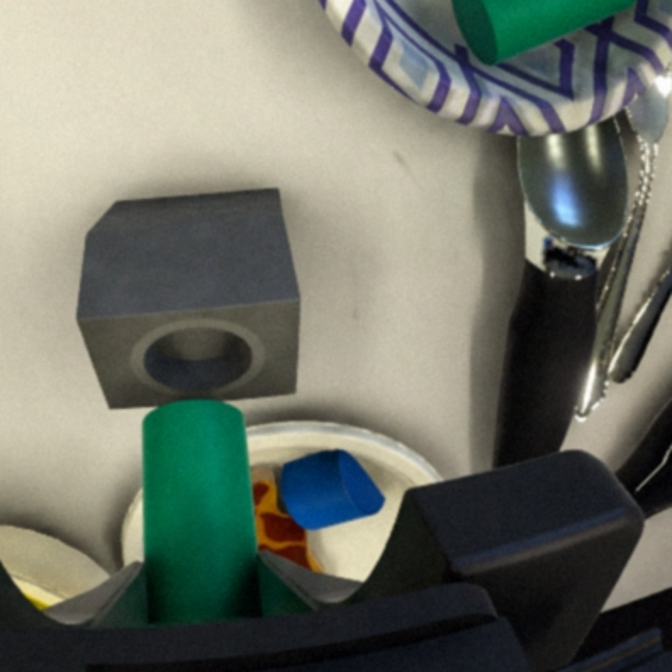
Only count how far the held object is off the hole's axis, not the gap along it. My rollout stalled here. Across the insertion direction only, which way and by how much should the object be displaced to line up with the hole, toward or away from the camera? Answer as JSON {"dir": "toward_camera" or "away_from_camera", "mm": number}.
{"dir": "toward_camera", "mm": 10.8}
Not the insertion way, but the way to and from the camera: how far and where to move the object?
10.8 mm closer to the camera
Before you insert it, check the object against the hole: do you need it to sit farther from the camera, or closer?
Closer
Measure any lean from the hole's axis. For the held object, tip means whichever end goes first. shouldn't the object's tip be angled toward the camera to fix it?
no
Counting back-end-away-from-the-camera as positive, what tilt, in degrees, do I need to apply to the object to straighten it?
-4.8 degrees
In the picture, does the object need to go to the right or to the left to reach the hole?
It needs to go to the right.
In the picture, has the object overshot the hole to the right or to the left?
It has overshot to the left.
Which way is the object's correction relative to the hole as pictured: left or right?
Right
